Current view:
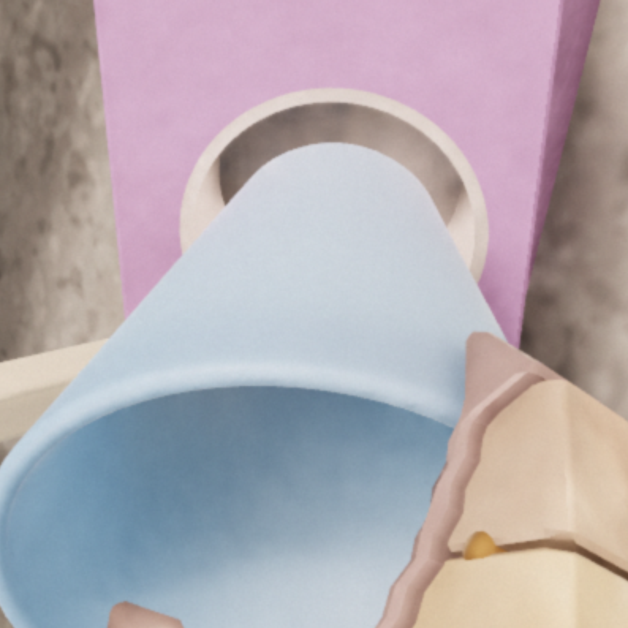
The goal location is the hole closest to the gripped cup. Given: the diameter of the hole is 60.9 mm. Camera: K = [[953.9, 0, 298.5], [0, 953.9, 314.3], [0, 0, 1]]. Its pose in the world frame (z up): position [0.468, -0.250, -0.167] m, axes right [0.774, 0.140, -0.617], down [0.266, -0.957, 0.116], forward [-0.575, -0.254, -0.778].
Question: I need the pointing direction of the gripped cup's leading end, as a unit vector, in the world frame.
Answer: [-0.54, 0.40, -0.74]

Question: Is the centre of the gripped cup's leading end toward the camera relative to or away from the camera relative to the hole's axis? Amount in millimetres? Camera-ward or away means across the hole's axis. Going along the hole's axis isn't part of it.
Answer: Toward, 5.1 mm

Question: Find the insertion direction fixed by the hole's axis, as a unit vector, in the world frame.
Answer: [-0.57, 0.24, -0.78]

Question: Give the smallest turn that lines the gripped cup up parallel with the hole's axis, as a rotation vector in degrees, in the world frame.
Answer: [-8, 0, 6]

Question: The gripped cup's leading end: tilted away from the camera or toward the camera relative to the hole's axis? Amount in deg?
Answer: Toward, 9°

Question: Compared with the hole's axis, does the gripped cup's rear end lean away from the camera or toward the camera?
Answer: Away

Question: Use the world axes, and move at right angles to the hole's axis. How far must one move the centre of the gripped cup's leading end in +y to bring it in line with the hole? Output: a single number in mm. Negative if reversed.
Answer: -4.9

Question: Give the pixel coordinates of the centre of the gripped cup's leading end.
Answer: x=336, y=229

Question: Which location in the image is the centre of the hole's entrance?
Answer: x=332, y=240

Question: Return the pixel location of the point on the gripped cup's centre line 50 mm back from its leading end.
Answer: x=315, y=390

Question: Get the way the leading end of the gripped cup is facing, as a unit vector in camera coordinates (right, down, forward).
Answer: [0.10, -0.61, 0.78]

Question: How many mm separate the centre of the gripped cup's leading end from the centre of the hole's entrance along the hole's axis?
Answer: 5.1 mm

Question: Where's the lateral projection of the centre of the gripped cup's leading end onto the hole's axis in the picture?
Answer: x=330, y=250

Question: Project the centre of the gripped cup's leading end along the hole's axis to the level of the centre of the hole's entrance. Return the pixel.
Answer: x=337, y=219

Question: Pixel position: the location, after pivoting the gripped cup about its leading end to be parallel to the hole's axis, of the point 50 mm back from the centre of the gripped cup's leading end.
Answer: x=322, y=351
